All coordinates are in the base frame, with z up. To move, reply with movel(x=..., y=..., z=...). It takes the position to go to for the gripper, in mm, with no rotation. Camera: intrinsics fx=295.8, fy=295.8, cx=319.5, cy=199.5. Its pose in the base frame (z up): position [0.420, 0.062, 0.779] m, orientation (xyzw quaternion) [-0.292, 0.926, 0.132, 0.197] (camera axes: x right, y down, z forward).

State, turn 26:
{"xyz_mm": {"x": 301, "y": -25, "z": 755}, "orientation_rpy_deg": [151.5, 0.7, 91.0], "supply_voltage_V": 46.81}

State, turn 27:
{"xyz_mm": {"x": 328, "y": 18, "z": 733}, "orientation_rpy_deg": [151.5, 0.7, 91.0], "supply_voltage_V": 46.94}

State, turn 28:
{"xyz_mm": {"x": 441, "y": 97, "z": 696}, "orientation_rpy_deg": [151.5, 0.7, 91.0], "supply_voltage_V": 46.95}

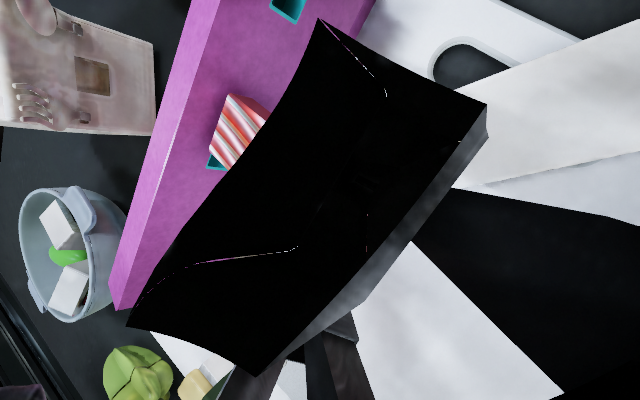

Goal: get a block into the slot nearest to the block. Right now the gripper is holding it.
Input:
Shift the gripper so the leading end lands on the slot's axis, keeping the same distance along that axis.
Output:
movel(x=439, y=105, z=691)
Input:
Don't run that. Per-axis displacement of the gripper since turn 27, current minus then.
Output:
{"x": 113, "y": 79, "z": -37}
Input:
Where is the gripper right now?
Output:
{"x": 441, "y": 97, "z": 696}
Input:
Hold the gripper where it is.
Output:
movel(x=441, y=97, z=696)
